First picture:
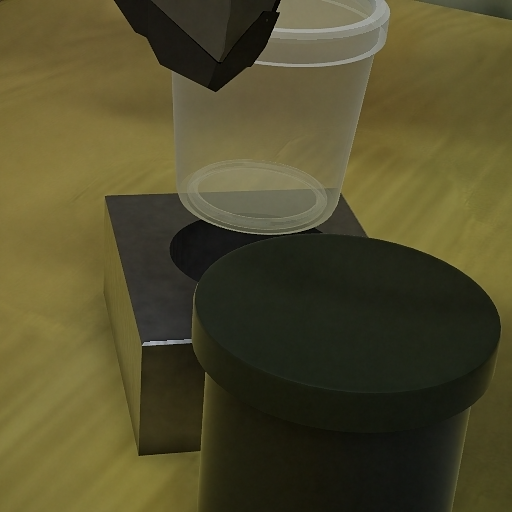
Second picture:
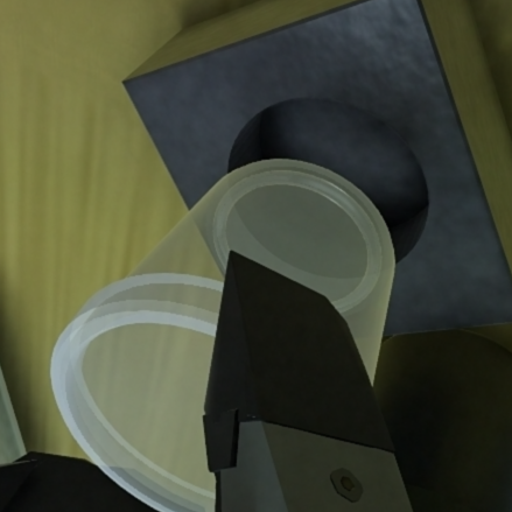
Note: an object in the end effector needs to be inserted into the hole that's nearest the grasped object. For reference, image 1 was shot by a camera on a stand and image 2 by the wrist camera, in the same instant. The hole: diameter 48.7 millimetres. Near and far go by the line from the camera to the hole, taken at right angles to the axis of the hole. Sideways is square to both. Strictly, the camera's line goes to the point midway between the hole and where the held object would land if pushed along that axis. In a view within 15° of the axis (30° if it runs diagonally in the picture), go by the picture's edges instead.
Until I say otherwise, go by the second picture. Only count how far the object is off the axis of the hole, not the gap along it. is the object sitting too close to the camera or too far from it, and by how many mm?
too far from the camera, 2.3 mm
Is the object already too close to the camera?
No
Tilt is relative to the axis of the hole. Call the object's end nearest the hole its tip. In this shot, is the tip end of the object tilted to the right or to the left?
It's tilted to the left.
